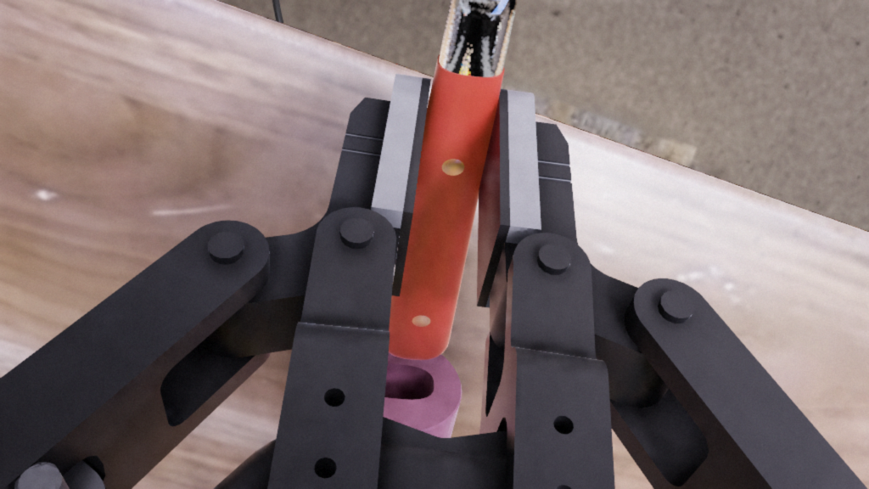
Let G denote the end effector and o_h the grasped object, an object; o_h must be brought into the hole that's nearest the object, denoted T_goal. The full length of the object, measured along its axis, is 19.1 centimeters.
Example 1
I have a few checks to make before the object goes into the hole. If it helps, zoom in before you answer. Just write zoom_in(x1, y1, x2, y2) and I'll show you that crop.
zoom_in(220, 120, 520, 420)
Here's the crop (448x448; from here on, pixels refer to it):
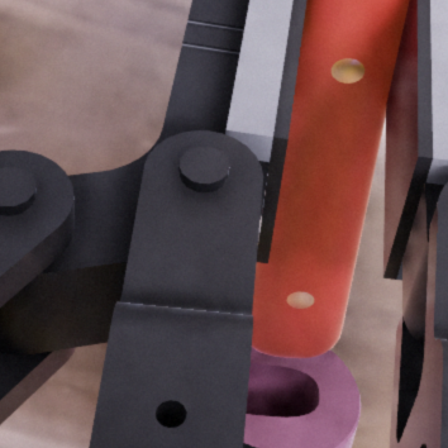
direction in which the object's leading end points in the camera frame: [-0.14, 0.68, 0.72]
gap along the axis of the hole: 6.4 mm
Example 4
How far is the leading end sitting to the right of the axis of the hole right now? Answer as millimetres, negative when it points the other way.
2.0
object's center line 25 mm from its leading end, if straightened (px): [310, 230]
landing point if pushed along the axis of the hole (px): [281, 370]
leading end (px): [286, 344]
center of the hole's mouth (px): [265, 389]
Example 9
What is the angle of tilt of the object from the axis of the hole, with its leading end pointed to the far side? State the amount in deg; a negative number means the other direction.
11
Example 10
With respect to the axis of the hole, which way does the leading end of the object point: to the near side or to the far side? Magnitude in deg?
11° to the far side
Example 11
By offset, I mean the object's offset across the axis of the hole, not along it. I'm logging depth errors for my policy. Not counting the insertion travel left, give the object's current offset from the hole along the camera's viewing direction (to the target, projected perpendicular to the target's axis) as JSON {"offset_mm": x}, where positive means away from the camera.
{"offset_mm": 5.3}
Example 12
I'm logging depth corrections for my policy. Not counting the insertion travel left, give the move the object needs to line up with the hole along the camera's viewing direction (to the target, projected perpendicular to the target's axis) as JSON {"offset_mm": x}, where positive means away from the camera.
{"offset_mm": -5.3}
